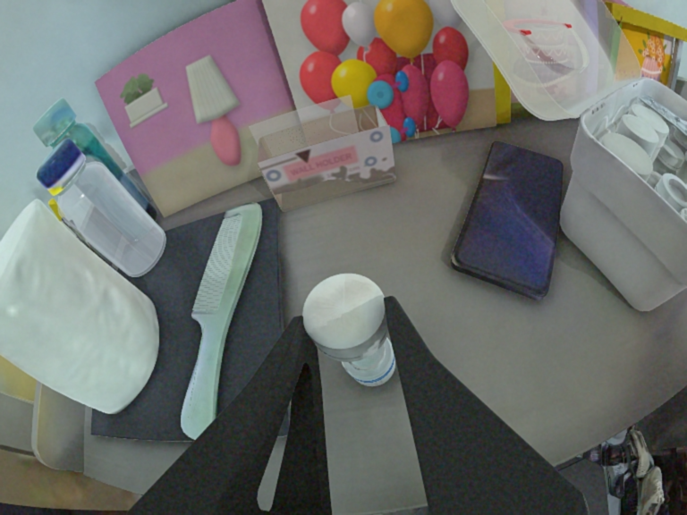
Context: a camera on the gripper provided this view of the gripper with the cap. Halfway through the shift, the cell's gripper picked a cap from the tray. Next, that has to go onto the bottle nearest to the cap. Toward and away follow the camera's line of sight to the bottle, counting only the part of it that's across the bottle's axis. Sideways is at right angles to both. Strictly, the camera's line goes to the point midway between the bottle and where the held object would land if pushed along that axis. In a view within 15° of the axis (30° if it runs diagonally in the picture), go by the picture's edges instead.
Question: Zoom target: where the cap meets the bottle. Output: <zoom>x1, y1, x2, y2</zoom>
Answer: <zoom>270, 260, 420, 410</zoom>
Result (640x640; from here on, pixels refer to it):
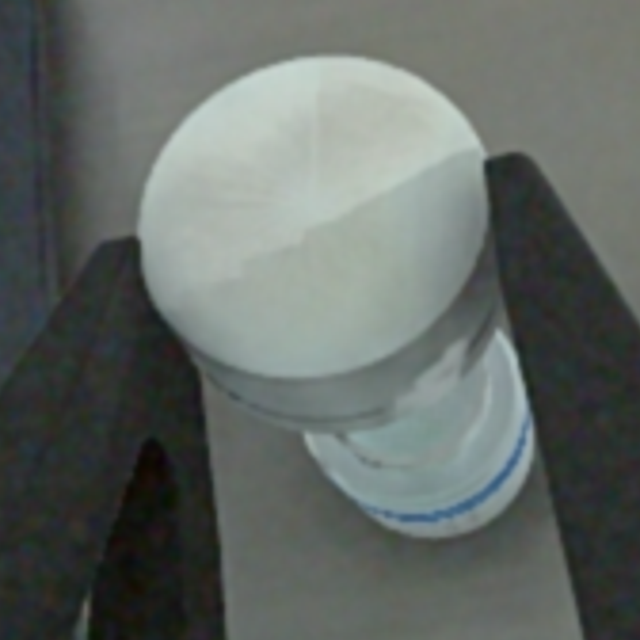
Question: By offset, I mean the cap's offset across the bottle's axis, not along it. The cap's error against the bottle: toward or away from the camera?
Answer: Toward
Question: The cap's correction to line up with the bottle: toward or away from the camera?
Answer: Away
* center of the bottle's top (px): (400, 380)
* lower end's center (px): (341, 271)
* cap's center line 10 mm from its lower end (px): (314, 218)
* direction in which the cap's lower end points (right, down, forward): [0.22, 0.58, 0.79]
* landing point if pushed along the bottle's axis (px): (426, 421)
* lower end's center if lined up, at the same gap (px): (304, 213)
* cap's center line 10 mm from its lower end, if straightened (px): (315, 226)
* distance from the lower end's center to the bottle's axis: 6.2 mm
